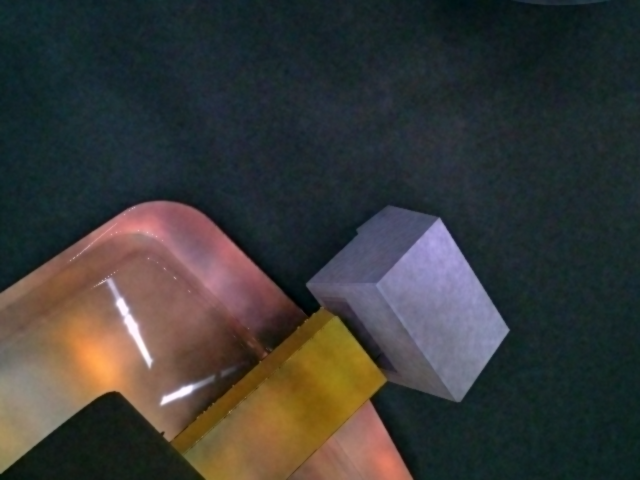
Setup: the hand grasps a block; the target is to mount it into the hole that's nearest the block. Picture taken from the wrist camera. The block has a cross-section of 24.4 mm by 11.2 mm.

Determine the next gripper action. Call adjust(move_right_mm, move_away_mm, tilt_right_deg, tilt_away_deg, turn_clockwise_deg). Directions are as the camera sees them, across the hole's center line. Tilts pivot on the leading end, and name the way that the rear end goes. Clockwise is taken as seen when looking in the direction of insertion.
adjust(-0.1, 2.3, 5, -13, -1)

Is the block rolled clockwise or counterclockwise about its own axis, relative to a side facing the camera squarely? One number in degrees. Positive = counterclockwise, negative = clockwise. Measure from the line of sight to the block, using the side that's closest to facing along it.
-28.7

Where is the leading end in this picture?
[354, 342]

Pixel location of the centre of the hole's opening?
[359, 336]

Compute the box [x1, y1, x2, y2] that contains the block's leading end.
[322, 305, 388, 380]

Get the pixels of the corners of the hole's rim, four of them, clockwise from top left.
[323, 300], [346, 302], [398, 372], [371, 365]

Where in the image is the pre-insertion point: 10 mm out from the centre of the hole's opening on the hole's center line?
[336, 361]

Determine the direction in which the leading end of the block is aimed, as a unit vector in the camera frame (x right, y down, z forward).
[0.75, -0.63, 0.21]

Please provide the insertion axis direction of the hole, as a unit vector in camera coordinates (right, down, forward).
[0.67, -0.60, 0.44]

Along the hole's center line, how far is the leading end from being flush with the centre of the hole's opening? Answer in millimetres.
3.3 mm

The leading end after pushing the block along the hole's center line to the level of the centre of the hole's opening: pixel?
[362, 334]

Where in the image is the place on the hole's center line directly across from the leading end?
[352, 344]

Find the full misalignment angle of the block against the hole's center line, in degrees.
13.6
